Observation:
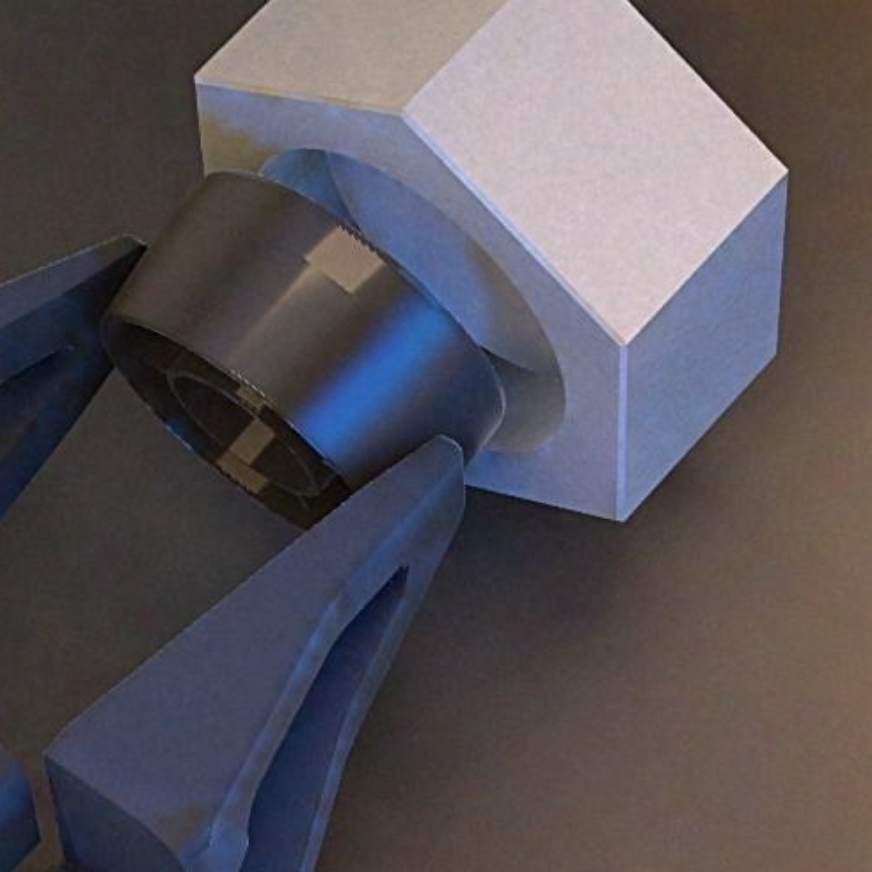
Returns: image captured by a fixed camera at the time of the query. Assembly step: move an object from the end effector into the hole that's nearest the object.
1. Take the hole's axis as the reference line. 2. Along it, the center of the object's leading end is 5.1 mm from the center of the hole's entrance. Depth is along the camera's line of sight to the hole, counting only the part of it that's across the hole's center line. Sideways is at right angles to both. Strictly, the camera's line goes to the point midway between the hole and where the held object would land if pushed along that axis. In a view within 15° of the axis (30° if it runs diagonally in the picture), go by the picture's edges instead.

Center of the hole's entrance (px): (407, 303)
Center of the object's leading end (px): (356, 295)
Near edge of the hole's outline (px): (471, 237)
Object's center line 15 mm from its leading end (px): (280, 387)
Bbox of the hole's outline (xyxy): [253, 148, 565, 452]
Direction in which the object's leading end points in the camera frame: [0.62, -0.76, 0.21]
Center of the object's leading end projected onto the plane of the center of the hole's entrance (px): (382, 268)
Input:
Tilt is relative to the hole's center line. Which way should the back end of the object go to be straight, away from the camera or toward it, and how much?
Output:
Toward the camera, 10 degrees.
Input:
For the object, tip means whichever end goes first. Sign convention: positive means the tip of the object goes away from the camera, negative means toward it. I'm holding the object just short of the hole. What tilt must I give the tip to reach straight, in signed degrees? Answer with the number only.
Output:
10
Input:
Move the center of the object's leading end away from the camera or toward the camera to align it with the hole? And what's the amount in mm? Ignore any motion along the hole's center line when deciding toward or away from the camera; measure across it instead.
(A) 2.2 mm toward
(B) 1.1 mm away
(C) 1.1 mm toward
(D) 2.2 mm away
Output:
D
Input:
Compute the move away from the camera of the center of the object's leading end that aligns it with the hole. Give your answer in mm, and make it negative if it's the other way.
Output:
2.2
